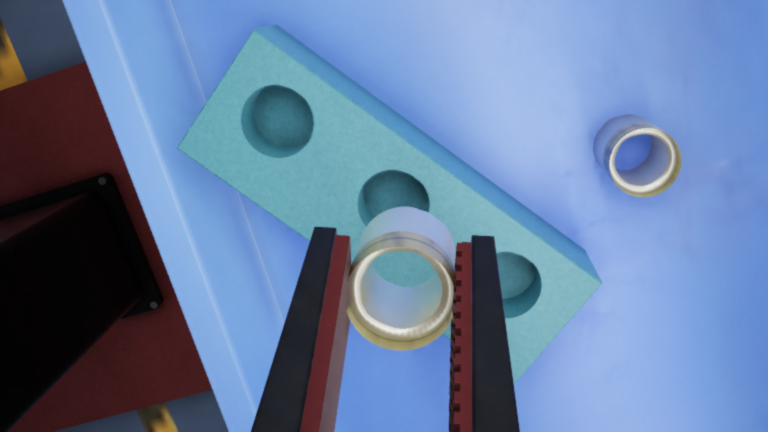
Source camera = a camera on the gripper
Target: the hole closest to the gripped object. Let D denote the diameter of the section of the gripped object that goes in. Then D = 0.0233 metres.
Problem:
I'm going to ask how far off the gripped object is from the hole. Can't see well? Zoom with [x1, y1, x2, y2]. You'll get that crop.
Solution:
[310, 110, 560, 360]
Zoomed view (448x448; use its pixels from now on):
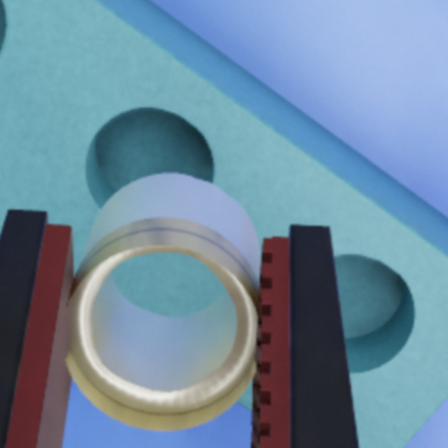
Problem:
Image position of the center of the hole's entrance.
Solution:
[149, 170]
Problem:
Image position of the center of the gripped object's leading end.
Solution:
[173, 255]
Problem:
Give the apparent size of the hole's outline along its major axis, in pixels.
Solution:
130 px
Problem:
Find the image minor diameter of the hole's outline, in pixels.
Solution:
123 px
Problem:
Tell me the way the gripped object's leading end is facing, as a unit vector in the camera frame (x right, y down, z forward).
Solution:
[0.07, -0.28, 0.96]
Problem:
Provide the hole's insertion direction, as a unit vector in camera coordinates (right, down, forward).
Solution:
[0.08, -0.27, 0.96]
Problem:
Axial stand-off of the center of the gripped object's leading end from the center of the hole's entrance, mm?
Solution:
70.8 mm
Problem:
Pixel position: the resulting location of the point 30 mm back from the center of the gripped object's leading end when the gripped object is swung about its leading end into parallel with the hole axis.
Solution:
[160, 337]
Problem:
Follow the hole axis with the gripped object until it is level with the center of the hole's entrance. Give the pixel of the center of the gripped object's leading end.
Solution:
[192, 133]
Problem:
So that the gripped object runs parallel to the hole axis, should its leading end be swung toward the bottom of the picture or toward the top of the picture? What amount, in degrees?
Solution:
down, 1°
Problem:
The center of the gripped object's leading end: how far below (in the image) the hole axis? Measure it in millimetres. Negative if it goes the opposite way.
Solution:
-7.2
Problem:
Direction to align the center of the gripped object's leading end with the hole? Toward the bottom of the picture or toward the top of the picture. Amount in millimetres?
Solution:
down, 7.2 mm
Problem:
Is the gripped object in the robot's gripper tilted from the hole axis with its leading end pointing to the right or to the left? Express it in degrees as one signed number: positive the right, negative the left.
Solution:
0
